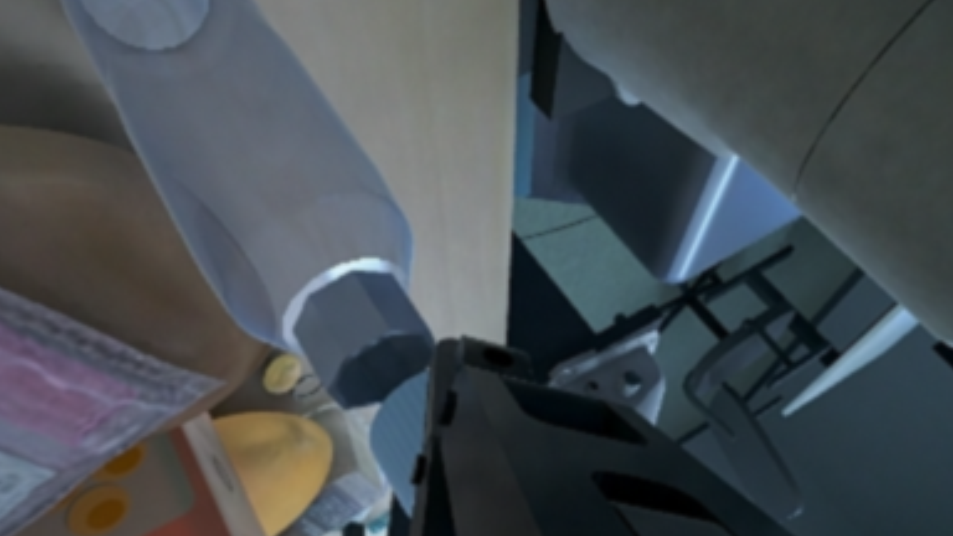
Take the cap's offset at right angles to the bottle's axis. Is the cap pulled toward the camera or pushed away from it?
pushed
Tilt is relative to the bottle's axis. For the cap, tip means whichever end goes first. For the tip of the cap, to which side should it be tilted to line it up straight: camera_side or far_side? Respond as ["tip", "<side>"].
["tip", "camera_side"]
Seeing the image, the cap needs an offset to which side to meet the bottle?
The left
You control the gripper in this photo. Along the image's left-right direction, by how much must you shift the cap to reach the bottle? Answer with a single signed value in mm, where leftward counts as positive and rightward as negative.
+3.6 mm
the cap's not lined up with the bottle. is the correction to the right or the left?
to the left
